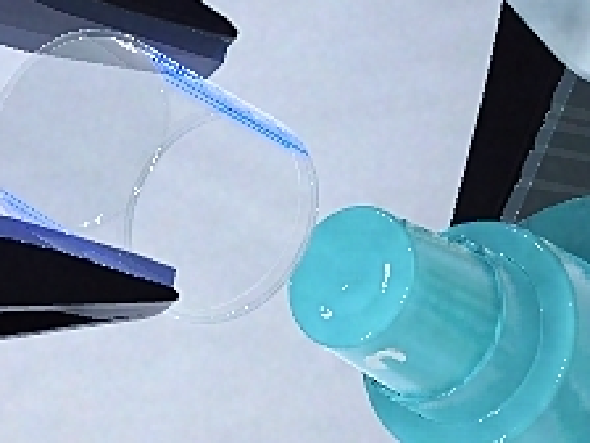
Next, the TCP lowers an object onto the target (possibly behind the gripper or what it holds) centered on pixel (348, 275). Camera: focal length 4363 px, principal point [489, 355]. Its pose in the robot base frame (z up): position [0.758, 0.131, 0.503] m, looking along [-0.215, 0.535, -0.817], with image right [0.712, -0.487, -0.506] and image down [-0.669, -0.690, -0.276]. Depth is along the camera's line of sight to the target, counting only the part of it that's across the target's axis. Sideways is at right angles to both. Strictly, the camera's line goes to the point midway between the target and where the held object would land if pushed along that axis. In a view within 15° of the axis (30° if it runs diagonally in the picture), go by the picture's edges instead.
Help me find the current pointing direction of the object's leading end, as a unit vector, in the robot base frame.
[-0.03, 0.04, -1.00]
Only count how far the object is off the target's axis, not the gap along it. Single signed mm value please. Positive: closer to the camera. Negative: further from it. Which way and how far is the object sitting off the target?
3
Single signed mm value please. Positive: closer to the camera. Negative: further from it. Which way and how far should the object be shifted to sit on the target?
-3
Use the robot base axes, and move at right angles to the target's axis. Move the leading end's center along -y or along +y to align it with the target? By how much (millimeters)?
3 mm +y
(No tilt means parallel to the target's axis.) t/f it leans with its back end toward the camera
true
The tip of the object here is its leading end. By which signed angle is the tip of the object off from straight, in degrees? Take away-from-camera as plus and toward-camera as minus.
+3.0°
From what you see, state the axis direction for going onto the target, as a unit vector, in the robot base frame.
[0.00, 0.00, -1.00]
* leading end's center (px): [221, 216]
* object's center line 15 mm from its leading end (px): [135, 166]
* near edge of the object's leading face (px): [301, 260]
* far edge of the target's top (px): [295, 246]
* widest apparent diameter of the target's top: 151 px
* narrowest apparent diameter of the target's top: 119 px
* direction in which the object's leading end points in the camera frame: [0.46, 0.27, 0.85]
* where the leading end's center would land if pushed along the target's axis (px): [364, 294]
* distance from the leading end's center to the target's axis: 3 mm
